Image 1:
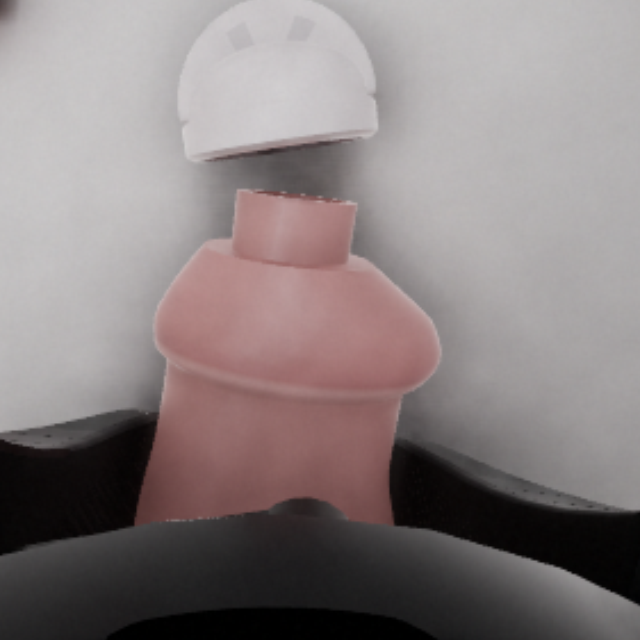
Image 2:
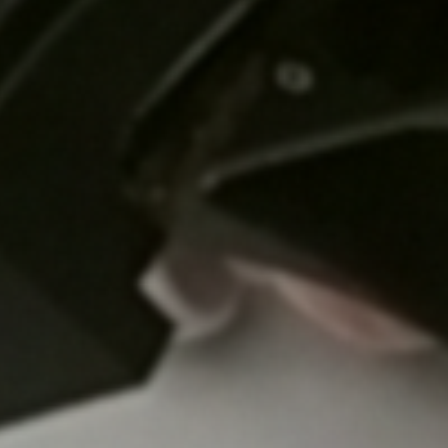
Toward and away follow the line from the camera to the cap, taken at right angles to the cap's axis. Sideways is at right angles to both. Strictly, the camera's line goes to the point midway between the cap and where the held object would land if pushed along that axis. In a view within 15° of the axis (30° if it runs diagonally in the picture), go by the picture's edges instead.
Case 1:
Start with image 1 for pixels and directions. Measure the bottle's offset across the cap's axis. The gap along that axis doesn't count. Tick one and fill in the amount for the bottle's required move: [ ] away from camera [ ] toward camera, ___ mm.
Toward camera, 1.5 mm
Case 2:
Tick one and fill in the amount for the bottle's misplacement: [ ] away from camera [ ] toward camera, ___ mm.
Away from camera, 1.5 mm
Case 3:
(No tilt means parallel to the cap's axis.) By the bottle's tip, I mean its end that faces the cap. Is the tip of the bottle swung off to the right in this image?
Yes.
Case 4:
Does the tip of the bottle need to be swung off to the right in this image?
No.
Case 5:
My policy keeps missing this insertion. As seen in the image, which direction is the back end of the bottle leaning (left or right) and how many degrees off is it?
Left, 14 degrees
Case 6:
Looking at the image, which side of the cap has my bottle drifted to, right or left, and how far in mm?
Right, 1.6 mm
